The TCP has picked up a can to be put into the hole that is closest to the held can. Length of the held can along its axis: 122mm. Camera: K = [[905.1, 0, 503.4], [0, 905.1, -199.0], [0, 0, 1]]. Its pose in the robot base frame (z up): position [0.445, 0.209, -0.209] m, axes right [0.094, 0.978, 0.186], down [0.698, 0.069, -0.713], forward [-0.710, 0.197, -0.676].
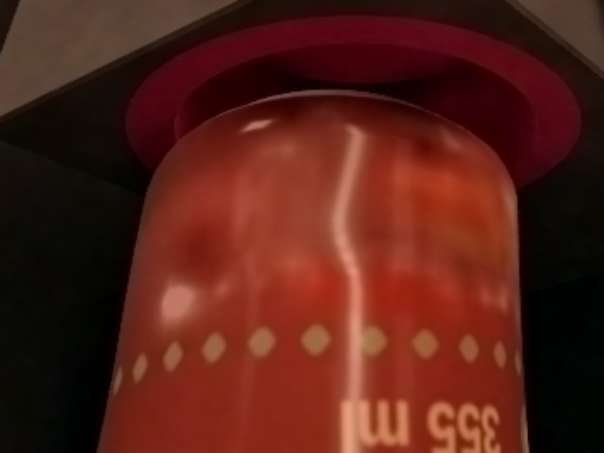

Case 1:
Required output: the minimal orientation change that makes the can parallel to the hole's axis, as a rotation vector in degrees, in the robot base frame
[0, 0, 0]
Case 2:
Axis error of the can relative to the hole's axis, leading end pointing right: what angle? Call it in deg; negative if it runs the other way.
0
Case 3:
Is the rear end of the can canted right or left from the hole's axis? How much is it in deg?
0°
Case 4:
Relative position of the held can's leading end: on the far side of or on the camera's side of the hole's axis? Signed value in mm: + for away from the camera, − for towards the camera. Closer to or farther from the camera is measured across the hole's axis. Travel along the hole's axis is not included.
6
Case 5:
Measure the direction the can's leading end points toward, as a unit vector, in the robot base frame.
[-1.00, 0.03, 0.00]
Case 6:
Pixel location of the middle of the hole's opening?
[361, 136]
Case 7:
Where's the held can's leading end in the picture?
[341, 151]
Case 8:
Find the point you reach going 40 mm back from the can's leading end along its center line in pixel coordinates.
[325, 395]
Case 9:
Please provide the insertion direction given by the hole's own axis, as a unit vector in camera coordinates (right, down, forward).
[-0.07, -0.70, 0.71]
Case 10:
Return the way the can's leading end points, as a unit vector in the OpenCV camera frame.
[-0.07, -0.70, 0.71]
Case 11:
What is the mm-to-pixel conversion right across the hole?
5.4
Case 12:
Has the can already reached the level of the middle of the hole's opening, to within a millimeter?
yes
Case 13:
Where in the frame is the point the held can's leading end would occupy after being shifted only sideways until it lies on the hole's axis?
[361, 137]
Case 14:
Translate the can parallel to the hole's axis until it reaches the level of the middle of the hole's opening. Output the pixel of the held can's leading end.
[341, 150]
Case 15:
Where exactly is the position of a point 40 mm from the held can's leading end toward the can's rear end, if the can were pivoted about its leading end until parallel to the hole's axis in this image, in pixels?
[327, 395]
